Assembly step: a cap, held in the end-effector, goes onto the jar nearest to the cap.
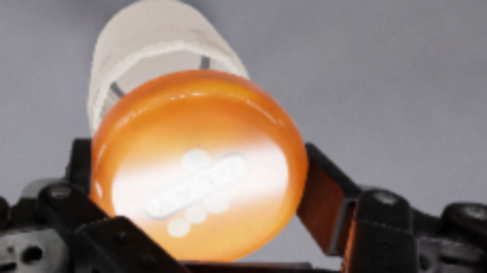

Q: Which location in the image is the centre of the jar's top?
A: (174, 124)

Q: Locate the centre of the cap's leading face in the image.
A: (191, 166)

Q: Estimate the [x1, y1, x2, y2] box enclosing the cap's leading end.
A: [88, 69, 295, 246]

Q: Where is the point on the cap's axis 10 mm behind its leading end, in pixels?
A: (196, 182)

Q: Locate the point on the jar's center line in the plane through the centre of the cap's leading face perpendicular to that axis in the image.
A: (183, 156)

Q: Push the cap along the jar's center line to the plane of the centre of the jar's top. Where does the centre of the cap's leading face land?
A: (181, 133)

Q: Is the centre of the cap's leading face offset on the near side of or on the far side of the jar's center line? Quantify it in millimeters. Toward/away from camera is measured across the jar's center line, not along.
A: 5 mm to the far side

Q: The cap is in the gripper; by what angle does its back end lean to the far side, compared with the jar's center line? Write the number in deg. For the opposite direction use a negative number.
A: 1.1

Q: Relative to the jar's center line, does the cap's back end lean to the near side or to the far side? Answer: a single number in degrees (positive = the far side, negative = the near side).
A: 1.1
